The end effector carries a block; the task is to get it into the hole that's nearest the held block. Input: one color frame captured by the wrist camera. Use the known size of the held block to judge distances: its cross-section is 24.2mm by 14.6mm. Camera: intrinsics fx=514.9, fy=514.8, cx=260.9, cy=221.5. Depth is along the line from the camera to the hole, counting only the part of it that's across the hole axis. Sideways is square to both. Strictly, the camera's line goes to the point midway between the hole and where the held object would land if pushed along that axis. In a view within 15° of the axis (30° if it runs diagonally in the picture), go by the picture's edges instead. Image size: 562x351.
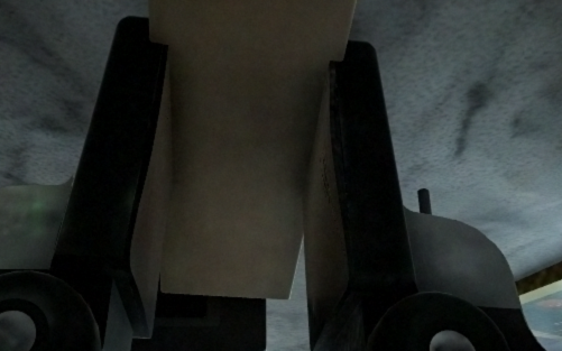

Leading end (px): (227, 268)
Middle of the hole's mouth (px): (147, 280)
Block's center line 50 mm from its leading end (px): (249, 14)
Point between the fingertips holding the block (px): (243, 80)
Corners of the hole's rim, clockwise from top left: (93, 244), (209, 244), (206, 317), (82, 317)
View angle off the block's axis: 42 deg
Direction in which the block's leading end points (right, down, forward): [-0.10, 0.73, 0.68]
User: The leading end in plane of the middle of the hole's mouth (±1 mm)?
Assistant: No
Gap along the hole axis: 10.8 mm
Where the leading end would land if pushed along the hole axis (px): (231, 285)
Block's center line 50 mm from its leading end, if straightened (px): (193, 113)
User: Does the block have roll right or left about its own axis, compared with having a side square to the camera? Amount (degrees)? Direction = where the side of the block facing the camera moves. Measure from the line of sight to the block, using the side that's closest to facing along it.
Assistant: Right, 2 deg
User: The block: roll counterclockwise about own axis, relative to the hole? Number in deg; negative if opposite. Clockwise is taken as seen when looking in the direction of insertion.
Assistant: 0
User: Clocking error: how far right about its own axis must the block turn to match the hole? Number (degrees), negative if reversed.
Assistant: 0
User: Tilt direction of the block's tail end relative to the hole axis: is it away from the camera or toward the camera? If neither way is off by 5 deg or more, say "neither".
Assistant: Away
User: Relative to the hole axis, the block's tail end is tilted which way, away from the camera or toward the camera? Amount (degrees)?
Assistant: Away, 17 deg
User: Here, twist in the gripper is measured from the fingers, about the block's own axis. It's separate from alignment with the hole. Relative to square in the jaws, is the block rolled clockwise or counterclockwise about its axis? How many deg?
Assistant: 0 deg
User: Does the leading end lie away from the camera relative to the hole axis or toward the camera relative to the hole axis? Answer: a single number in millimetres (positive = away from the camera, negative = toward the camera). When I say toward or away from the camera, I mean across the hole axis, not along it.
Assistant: -9.2
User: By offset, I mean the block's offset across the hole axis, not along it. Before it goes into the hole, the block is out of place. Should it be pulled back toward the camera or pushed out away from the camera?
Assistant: Pushed out
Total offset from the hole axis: 18.2 mm
